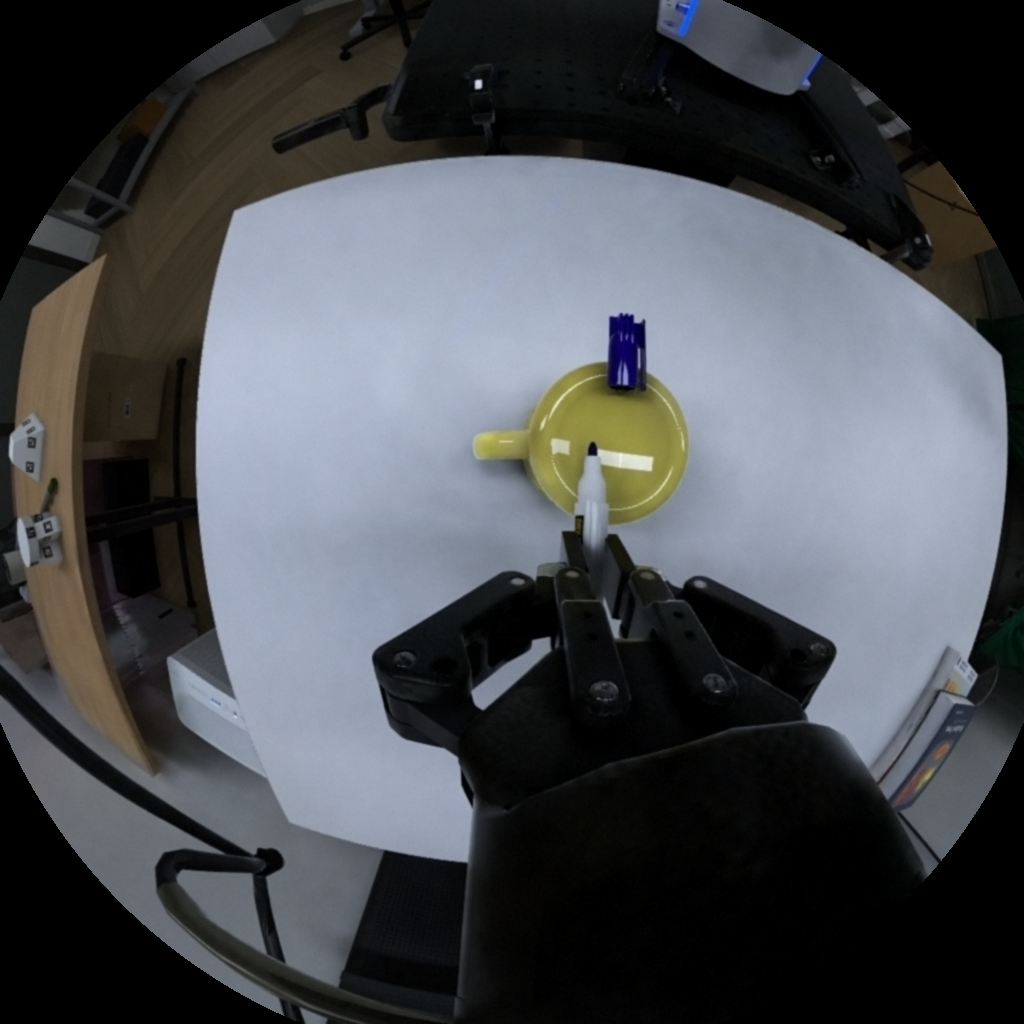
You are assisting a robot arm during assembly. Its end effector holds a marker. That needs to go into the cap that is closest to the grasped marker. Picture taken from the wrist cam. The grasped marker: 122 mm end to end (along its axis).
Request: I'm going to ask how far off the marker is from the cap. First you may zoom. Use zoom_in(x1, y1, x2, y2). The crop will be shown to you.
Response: zoom_in(500, 350, 680, 530)
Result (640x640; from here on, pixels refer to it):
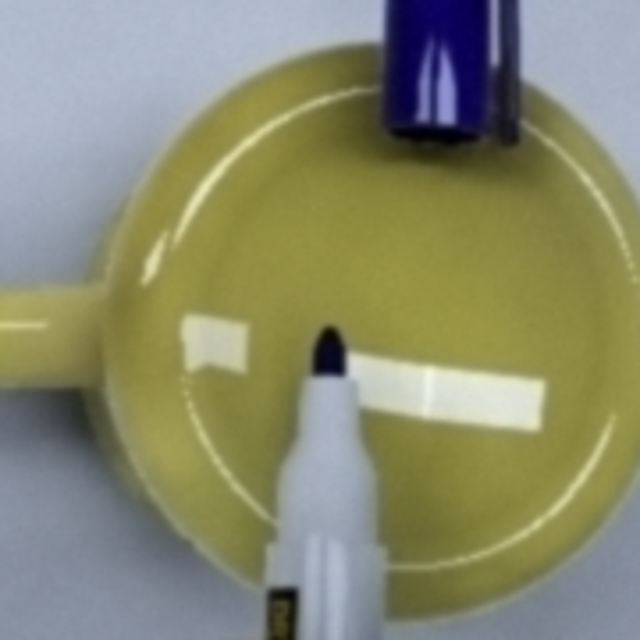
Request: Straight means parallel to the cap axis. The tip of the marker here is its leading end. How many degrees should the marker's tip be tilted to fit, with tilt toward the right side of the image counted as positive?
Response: 4°
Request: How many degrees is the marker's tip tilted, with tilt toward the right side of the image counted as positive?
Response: -4°
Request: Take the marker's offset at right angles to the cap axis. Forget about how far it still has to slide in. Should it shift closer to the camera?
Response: No
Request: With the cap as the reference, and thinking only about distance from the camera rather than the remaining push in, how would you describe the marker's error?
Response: Closer to the camera than the target
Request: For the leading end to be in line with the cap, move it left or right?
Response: right
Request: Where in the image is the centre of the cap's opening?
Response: [434, 135]
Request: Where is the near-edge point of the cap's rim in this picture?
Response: [436, 126]
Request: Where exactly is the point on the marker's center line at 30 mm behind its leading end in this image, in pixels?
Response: [326, 558]
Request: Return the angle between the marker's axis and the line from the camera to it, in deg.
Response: 75°
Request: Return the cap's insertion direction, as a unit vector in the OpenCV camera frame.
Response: [0.06, -0.99, -0.16]
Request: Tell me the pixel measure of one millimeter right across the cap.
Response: 7.1
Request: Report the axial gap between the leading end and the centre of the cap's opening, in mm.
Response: 28.5 mm
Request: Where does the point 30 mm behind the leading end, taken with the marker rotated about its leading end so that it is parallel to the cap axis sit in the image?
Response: [313, 556]
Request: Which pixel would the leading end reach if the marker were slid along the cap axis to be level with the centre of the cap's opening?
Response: [341, 107]
